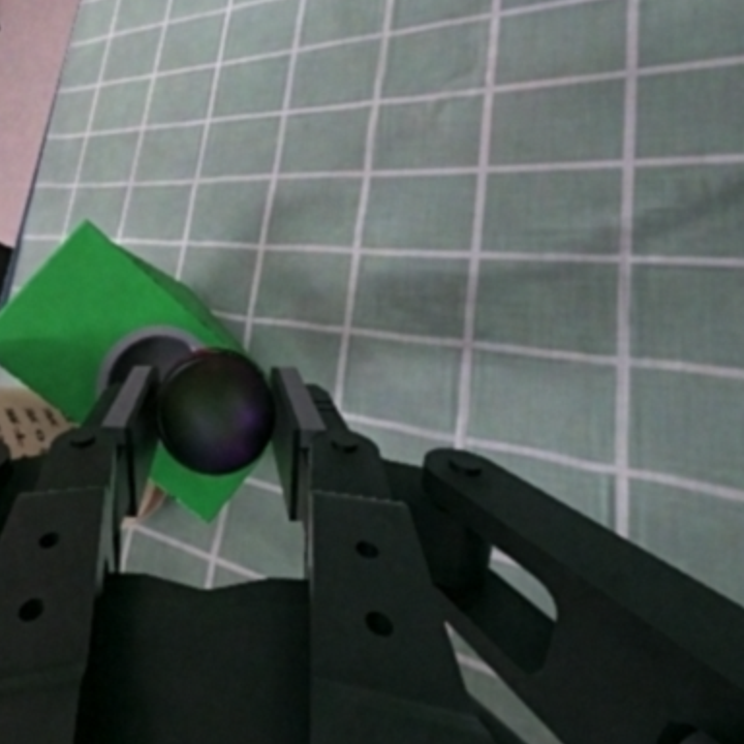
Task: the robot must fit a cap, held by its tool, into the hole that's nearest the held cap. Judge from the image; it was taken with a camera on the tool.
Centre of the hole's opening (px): (159, 386)
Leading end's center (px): (214, 404)
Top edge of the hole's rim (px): (158, 335)
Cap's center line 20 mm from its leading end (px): (214, 413)
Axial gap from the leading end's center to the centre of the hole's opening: 26.6 mm
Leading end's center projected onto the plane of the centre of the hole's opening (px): (194, 383)

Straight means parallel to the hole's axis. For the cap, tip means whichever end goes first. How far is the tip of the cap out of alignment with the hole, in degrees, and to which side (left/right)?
15 degrees, right

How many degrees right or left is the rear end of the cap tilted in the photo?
15° left.

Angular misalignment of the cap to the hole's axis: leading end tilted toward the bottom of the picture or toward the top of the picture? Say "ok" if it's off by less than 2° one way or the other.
Down

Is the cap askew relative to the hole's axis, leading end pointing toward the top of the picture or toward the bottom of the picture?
Down
